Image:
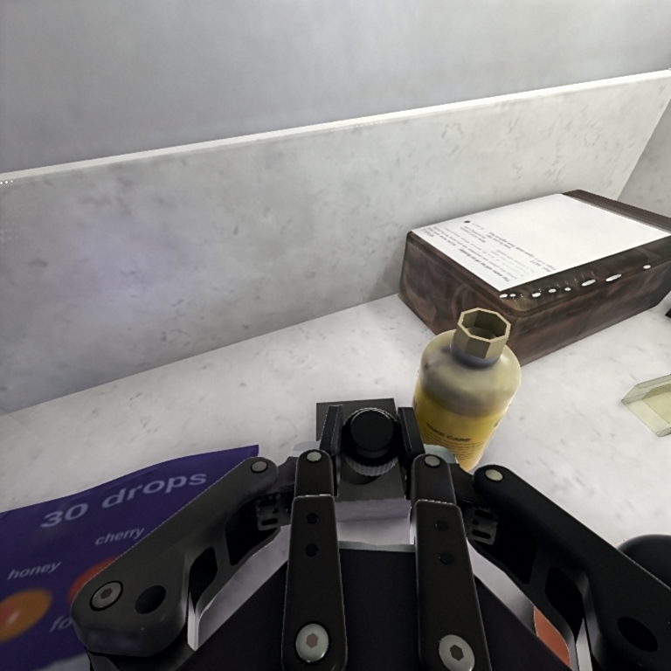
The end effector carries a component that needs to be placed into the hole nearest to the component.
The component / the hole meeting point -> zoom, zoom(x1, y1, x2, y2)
zoom(320, 390, 480, 550)
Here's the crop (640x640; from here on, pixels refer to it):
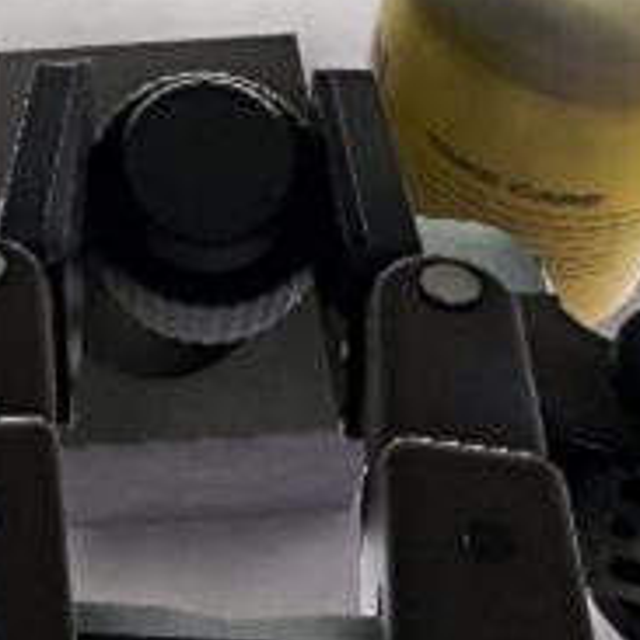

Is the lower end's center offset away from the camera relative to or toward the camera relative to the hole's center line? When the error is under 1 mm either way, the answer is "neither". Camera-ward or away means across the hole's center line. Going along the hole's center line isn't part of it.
toward

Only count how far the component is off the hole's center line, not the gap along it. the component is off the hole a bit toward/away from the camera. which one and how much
toward, 6.9 mm

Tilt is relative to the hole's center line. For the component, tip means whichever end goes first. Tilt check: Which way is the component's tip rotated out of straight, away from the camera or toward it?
The tip is rotated 8° away from the camera.

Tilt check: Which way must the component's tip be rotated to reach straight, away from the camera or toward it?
The tip must be rotated 8° toward the camera.
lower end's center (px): (204, 224)
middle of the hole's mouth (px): (153, 269)
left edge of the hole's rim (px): (44, 263)
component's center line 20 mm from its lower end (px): (207, 159)
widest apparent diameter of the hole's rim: 220 px
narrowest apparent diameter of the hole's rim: 207 px
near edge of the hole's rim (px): (150, 379)
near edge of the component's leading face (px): (203, 345)
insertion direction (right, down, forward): [0.05, 0.72, 0.69]
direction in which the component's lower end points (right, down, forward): [0.07, 0.61, 0.79]
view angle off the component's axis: 19 degrees
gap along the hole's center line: 26.2 mm
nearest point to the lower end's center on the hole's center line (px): (153, 169)
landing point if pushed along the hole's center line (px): (199, 321)
